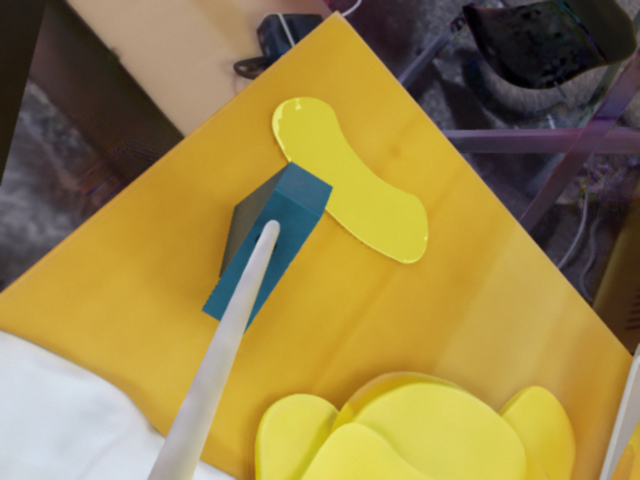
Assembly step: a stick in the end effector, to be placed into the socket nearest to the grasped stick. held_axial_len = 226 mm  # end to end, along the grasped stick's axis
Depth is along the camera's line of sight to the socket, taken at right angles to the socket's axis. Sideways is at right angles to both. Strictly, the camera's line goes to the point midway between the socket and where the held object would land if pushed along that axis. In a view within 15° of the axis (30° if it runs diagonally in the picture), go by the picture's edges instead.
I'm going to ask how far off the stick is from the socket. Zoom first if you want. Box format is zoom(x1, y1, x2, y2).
zoom(200, 150, 330, 280)
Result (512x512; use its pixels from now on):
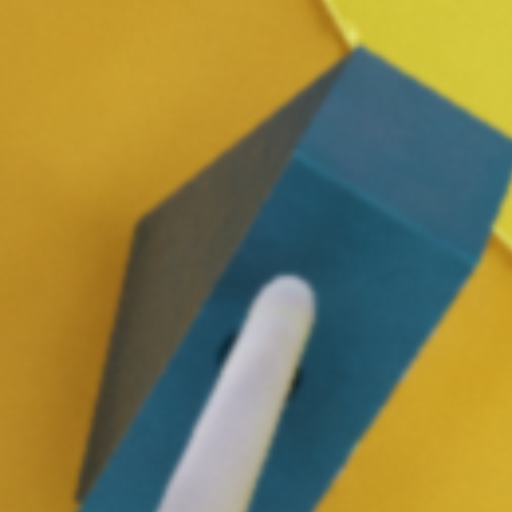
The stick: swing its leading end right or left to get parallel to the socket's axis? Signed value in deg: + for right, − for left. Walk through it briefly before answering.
Leading end at (291, 293)
20 mm back along its center line: (246, 403)
If it were straight, that would be at (232, 401)
The difference has a component of 13.0 px right
At about 13.28 px/mm, that's 13.0 / 13.28 = 1.0 mm
Its tail end leans asin(1.0 / 20) = 3° that way, so its leading end points left
Final answer: +3
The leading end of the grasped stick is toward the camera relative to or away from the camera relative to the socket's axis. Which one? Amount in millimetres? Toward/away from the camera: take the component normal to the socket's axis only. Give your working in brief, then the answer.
Leading end at (291, 293), socket at (258, 368)
Gap along the axis ≈ 1.9 mm
Pushed straight in, it lands at (296, 283)
Its miss has a component of 92.4 px toward the camera
Scale that way ≈ 10.41 px/mm
Offset = 92.4 / 10.41 = 8.9 mm
Final answer: Toward, 8.9 mm
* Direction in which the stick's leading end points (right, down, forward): [0.10, -0.44, 0.89]
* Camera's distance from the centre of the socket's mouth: 20.8 cm
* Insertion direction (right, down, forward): [0.16, -0.43, 0.89]
